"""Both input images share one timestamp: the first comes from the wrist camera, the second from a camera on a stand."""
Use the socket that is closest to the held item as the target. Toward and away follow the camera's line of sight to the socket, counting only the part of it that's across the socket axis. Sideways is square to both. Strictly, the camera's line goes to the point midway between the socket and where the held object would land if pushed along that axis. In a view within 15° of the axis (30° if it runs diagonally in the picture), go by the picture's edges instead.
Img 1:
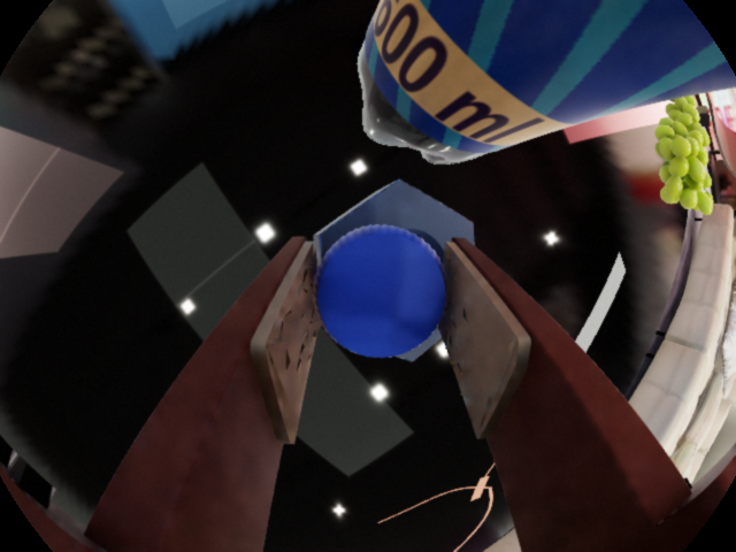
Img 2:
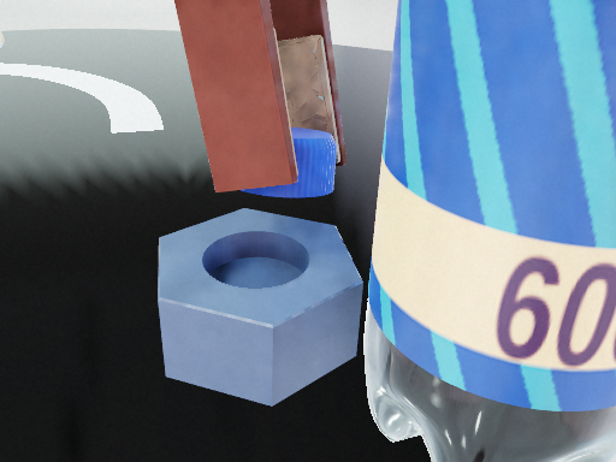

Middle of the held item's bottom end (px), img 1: [378, 282]
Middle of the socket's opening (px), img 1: [408, 275]
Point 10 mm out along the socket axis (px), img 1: [420, 279]
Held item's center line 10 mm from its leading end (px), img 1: [380, 292]
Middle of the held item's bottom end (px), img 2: [282, 186]
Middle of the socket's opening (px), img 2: [256, 257]
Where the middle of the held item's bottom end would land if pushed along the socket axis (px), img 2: [281, 234]
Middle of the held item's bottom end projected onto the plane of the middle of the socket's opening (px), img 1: [363, 274]

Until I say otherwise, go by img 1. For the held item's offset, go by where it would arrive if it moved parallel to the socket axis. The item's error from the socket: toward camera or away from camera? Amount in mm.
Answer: Toward camera, 14 mm.

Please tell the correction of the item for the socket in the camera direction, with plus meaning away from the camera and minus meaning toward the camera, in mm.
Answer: +14 mm

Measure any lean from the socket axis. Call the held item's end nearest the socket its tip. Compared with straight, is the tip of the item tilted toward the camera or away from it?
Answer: The tip is tilted 11° away from the camera.

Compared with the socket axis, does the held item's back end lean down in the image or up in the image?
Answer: Down

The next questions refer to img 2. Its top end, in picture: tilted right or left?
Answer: right
